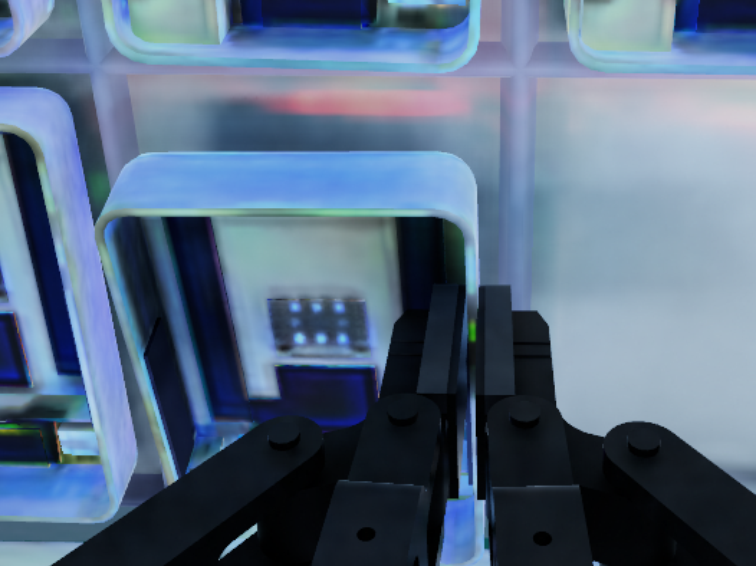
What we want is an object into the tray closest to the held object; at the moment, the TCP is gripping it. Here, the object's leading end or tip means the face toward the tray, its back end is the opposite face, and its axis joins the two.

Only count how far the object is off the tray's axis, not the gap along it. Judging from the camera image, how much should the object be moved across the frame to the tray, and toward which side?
1.1 mm toward the left
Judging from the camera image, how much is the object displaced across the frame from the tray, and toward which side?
1.1 mm toward the right
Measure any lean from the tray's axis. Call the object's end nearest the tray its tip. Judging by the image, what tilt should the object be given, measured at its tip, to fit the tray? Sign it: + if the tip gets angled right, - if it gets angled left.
2°
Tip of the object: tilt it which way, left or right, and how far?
2° to the right
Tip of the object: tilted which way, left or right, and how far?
2° to the left
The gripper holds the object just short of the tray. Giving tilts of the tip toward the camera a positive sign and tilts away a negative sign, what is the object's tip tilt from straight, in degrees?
+7°
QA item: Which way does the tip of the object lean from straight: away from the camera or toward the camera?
The tip leans 7° toward the camera.
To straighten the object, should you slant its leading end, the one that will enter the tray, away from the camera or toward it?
away
